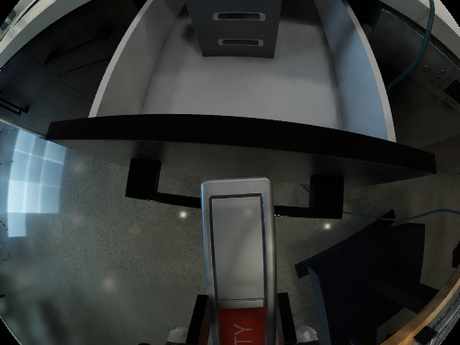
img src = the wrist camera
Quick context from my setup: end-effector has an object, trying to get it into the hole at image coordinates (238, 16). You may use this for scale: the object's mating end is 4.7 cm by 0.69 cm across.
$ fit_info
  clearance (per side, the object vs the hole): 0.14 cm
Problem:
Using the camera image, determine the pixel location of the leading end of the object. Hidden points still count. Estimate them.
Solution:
(235, 176)
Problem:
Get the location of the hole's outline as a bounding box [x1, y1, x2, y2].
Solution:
[217, 12, 260, 19]
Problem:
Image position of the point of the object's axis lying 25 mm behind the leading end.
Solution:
(237, 215)
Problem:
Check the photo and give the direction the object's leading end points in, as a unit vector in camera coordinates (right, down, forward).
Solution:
[-0.05, -0.98, 0.19]
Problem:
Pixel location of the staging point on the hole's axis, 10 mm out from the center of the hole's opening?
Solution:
(238, 20)
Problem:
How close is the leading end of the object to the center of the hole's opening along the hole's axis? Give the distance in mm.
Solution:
188.3 mm
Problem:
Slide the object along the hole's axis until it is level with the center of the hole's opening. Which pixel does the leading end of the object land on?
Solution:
(249, 6)
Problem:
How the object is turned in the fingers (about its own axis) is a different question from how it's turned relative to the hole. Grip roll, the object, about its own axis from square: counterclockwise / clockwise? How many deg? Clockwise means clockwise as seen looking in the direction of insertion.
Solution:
0°
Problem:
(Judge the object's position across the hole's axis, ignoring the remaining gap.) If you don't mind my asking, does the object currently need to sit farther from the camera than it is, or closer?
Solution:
farther
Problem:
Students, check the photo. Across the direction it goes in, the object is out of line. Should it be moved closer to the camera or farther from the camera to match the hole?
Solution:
Farther
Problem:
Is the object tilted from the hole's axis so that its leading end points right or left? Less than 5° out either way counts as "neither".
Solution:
Left
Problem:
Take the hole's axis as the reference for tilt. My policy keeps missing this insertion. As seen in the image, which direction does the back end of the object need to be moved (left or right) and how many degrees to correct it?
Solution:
Left, 8 degrees
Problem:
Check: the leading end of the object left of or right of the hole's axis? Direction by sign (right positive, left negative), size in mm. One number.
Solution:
10.5
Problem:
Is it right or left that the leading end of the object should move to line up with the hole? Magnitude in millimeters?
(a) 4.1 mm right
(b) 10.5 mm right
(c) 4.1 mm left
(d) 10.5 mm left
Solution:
d
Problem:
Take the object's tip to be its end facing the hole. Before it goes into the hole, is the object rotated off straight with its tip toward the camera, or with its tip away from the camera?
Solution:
It's rotated with its tip away from the camera.
